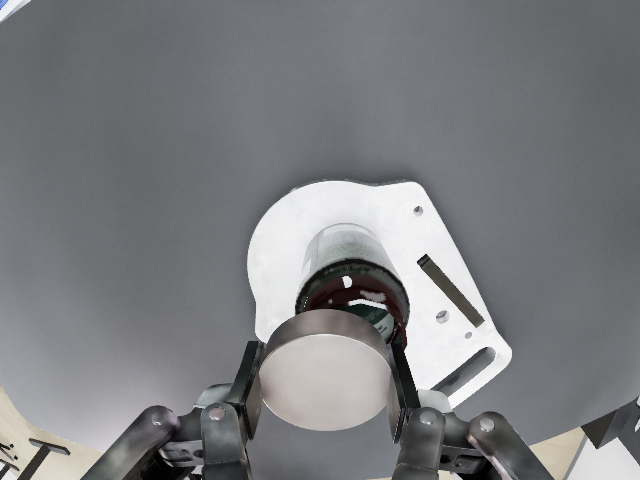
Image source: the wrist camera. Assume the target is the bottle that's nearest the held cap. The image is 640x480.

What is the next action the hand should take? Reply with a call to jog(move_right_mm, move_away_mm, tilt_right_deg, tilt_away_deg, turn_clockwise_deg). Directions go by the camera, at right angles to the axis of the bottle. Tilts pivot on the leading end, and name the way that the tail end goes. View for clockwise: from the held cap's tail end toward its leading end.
jog(14.4, -0.6, 0, 0, 0)
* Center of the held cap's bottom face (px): [326, 361]
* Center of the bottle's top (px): [357, 344]
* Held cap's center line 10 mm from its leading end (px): [326, 376]
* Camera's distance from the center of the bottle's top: 15.2 cm
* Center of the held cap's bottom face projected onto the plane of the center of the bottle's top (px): [326, 348]
